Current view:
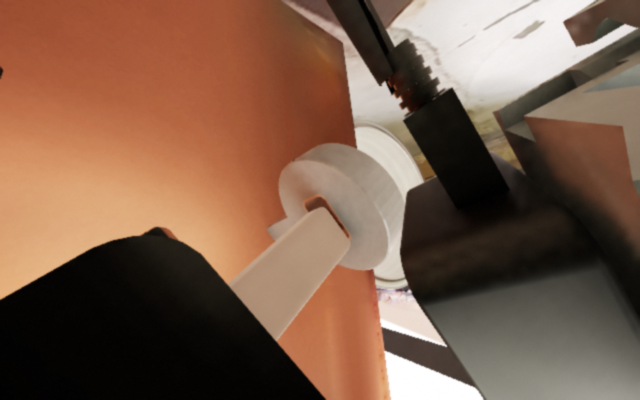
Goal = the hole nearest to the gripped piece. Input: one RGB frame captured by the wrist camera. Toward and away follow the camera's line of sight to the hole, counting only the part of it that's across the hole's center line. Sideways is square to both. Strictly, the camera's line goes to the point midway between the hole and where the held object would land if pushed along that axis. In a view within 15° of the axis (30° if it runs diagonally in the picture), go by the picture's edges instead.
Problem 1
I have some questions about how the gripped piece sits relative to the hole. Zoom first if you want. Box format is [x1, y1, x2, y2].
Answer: [200, 180, 390, 370]
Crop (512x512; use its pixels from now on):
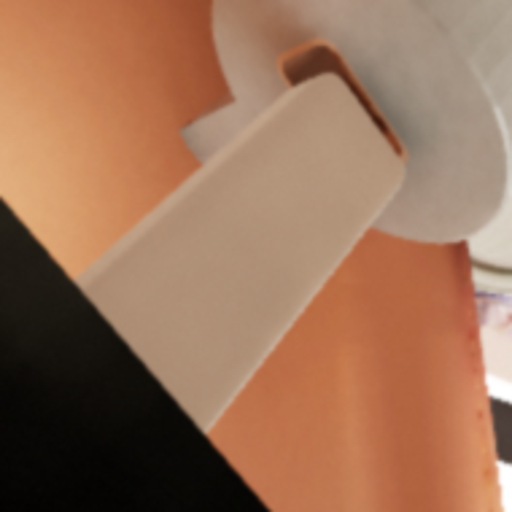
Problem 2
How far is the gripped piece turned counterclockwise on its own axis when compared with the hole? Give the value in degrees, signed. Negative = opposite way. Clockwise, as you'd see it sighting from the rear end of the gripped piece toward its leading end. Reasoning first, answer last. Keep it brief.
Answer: Across its leading end, its midline runs from (316,76) to (387,173)
Matched to the hole, that would run from (317,76) to (385,173)
So it's rolled about 2° counterclockwise
Final answer: 2
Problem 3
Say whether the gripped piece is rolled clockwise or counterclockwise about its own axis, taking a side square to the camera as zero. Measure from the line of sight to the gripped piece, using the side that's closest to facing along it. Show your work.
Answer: Across its leading end, its midline runs from (316,76) to (387,173)
Square to the camera, that would run from (308,83) to (397,169)
So it's rolled about 18° clockwise
Final answer: Clockwise
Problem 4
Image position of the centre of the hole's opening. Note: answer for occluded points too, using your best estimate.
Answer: (339,108)
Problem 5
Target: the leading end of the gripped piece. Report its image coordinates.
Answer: (352,125)
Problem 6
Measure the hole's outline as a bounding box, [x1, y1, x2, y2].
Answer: [275, 40, 409, 166]
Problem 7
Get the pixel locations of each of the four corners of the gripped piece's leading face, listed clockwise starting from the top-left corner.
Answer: (295,86), (339,66), (414,168), (363,178)
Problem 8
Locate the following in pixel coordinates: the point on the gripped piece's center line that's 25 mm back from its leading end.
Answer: (275,206)
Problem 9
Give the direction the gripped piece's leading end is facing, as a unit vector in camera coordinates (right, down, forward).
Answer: [0.60, -0.53, 0.60]
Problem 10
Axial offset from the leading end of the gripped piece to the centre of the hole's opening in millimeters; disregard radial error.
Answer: 2.1 mm
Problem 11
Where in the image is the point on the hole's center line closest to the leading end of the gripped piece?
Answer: (333,114)
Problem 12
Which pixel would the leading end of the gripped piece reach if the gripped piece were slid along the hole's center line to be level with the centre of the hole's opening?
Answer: (358,119)
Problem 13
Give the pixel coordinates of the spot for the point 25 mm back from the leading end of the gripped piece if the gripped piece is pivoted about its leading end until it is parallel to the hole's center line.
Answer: (275,207)
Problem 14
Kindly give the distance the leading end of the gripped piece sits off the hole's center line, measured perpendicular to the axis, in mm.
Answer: 5.0
